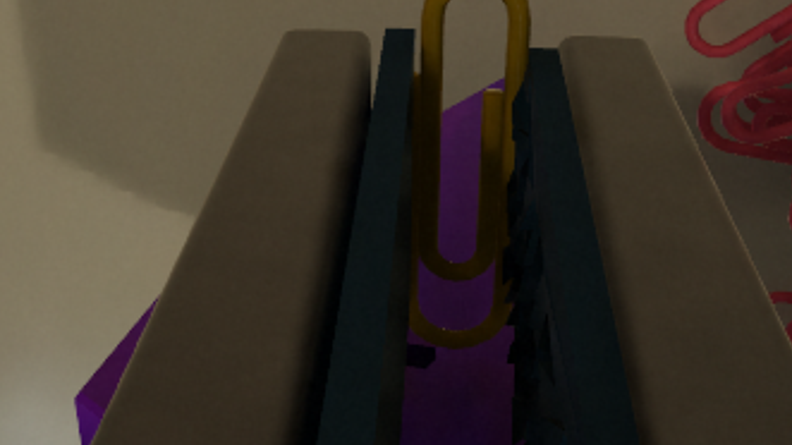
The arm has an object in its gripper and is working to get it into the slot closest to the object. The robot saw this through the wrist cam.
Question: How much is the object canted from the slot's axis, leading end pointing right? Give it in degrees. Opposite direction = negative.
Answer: -1
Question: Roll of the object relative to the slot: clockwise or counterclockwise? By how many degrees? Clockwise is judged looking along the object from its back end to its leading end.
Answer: Counterclockwise, 11°
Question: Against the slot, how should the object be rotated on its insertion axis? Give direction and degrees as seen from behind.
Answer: Clockwise 11°
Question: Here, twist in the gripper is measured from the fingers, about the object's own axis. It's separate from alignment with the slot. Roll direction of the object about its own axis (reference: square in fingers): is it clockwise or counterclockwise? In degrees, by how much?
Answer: Clockwise, 2°
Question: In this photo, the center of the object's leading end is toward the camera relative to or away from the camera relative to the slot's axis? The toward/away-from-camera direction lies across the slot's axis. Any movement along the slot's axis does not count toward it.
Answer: Toward
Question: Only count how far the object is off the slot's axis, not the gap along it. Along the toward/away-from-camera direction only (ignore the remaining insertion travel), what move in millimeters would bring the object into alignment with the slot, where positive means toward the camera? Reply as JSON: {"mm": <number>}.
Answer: {"mm": -3}
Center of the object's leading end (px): [453, 348]
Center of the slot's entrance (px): [371, 349]
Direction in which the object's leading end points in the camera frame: [-0.01, 0.85, 0.52]
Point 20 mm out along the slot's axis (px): [368, 109]
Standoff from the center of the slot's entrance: 2 mm
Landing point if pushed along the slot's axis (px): [453, 369]
